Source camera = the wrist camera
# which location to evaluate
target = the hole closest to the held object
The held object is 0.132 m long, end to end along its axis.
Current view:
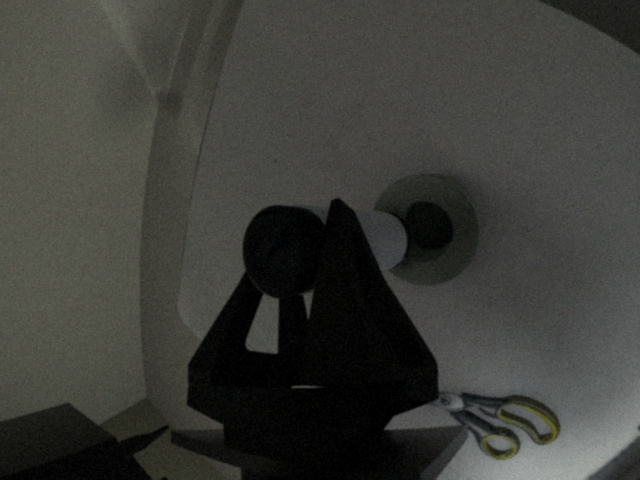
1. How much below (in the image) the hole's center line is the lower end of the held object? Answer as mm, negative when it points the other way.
9.1
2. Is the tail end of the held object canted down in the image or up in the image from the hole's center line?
Up
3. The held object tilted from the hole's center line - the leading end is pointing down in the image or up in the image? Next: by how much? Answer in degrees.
Down, 10°
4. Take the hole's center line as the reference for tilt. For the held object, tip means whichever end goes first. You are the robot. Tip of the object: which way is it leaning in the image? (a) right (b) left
a
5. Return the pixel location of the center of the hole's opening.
x=422, y=232
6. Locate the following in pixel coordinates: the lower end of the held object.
x=384, y=240
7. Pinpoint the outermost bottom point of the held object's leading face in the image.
x=380, y=269
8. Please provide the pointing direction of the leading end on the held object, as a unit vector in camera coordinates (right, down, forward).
[0.53, -0.04, 0.85]
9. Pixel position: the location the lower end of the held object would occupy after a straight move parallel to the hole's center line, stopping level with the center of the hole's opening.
x=385, y=239
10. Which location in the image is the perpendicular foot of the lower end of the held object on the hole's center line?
x=421, y=233
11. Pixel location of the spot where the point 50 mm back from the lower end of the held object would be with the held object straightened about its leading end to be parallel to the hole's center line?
x=357, y=259
